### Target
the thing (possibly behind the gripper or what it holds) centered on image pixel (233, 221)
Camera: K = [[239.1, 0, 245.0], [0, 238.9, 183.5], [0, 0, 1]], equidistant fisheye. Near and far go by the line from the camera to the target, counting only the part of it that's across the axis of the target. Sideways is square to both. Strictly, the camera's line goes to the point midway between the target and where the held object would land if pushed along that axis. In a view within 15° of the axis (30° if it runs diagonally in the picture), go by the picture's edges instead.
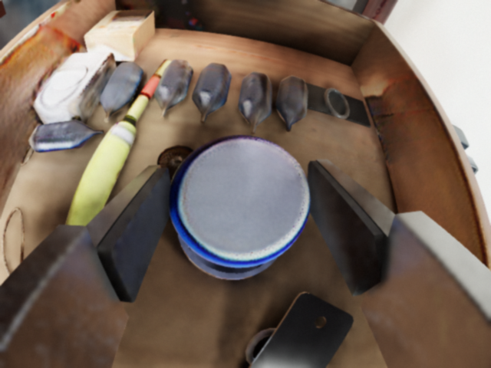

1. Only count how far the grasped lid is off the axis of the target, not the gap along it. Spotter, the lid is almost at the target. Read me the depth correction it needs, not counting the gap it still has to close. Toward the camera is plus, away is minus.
+2.4 mm
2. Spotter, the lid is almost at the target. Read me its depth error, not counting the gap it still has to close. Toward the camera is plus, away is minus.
-2.4 mm
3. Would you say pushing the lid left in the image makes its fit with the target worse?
Yes
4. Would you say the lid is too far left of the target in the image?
Yes
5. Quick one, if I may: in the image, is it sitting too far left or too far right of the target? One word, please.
left
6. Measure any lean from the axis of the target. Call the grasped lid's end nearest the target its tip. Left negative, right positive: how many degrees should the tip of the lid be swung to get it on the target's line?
-9.7°
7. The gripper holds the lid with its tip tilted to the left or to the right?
The tip is tilted to the right.
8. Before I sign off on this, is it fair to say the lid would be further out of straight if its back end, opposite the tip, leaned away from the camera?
No
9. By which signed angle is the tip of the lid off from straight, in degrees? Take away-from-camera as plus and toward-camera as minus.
+3.7°
